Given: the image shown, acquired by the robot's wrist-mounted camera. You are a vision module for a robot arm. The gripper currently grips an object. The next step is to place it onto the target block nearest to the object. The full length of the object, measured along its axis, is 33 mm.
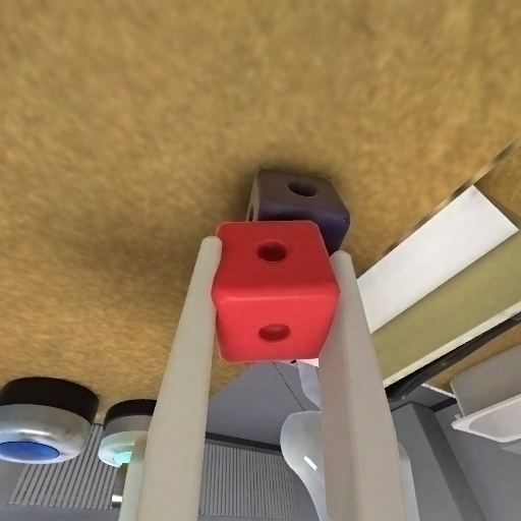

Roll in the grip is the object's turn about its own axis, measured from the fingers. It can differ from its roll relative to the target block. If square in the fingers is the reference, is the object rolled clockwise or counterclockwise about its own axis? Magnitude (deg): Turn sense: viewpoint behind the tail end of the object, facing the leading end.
counterclockwise, 9.4°

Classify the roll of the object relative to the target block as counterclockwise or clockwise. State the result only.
counterclockwise

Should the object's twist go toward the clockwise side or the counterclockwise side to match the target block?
clockwise

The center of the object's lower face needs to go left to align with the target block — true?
no

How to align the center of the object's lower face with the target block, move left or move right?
right

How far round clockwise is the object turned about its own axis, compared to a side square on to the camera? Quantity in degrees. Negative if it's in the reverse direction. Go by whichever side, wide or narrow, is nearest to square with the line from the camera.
6.4

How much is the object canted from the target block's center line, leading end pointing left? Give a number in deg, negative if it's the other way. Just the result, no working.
-0.4

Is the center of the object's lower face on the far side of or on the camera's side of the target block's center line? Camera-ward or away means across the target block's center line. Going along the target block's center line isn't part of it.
camera's side

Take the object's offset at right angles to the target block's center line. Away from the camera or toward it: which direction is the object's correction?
Away from the camera.

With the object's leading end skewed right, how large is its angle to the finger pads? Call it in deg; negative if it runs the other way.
-0.3

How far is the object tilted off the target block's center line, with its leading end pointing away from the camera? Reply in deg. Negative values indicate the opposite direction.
-1.0

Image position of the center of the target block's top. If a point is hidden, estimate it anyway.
(296, 250)

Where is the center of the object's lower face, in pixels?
(266, 256)

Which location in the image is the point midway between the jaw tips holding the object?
(273, 255)

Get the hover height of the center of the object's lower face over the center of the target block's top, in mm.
3.6 mm

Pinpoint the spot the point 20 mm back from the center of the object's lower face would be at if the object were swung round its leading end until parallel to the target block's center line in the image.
(270, 297)

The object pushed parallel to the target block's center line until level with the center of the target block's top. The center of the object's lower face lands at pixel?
(265, 250)
